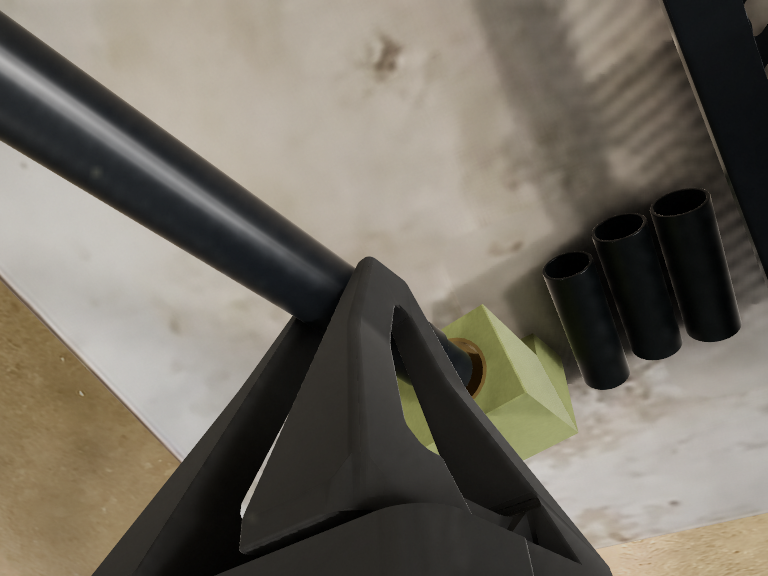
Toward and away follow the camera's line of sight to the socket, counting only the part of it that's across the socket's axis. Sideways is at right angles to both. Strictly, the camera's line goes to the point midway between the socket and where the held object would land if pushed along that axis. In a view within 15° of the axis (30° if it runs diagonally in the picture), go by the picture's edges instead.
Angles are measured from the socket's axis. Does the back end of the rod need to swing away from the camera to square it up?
No
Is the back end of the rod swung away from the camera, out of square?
Yes
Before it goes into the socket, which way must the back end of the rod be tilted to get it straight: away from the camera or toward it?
The back end must be tilted 12° toward the camera.
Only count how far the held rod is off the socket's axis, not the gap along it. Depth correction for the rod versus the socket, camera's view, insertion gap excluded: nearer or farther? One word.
farther
